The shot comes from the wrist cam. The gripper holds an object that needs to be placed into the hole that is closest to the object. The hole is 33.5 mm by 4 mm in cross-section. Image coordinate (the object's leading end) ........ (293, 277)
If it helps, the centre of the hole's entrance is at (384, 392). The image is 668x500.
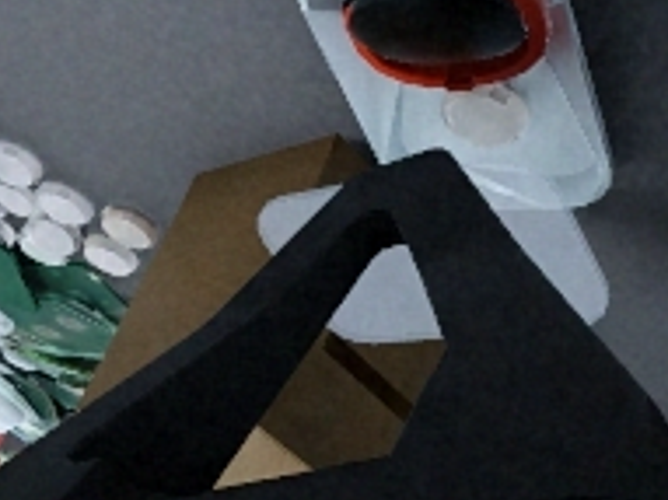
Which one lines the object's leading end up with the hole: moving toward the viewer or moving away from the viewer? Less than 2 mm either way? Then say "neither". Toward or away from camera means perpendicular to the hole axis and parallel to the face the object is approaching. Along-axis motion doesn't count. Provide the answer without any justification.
away

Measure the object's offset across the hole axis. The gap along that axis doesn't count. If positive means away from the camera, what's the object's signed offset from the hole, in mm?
-20.6 mm

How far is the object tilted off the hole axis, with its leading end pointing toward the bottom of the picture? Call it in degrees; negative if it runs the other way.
-1

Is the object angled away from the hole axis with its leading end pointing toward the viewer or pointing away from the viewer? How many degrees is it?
toward, 7°

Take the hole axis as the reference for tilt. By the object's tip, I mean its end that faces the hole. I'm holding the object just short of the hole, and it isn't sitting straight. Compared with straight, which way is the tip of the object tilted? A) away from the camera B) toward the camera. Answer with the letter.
B

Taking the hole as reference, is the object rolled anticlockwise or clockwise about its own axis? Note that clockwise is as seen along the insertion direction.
clockwise

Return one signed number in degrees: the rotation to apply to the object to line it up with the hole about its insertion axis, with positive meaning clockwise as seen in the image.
-7

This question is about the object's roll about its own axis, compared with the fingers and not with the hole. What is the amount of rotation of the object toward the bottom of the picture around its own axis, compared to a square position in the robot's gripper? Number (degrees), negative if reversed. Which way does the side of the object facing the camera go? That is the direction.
2

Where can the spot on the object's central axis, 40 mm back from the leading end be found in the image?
(532, 246)

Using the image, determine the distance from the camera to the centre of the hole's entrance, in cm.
17.3 cm

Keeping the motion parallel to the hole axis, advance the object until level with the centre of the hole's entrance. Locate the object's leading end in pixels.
(288, 278)

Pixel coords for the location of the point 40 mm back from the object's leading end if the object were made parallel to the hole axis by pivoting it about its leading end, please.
(513, 242)
